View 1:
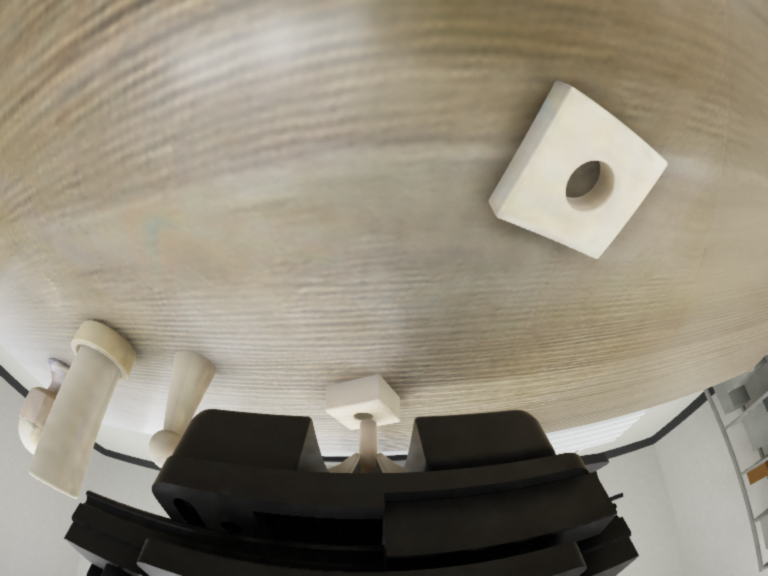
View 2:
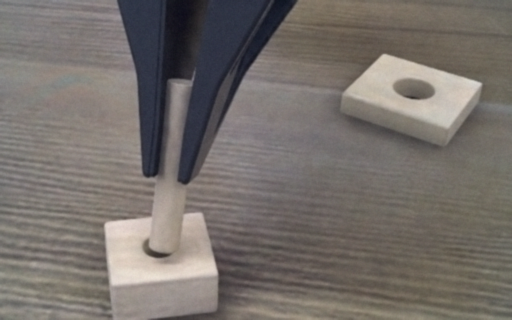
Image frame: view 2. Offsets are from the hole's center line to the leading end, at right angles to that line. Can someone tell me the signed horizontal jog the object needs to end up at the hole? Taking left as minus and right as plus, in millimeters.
-1.2 mm
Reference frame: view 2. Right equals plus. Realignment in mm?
-1.2 mm
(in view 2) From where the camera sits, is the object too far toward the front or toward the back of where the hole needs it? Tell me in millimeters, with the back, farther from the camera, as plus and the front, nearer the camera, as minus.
-4.1 mm
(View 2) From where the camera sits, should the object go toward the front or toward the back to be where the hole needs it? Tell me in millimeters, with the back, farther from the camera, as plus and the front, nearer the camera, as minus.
+4.1 mm
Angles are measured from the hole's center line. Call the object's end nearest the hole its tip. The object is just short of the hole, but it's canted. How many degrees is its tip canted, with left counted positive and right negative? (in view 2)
+7°
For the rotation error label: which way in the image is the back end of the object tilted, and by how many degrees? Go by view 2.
Right, 7°
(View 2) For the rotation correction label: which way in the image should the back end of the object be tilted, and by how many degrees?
Left, 7°
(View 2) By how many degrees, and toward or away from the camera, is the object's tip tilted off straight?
20 degrees, toward the camera.
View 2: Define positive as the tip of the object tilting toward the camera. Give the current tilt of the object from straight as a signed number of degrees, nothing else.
20
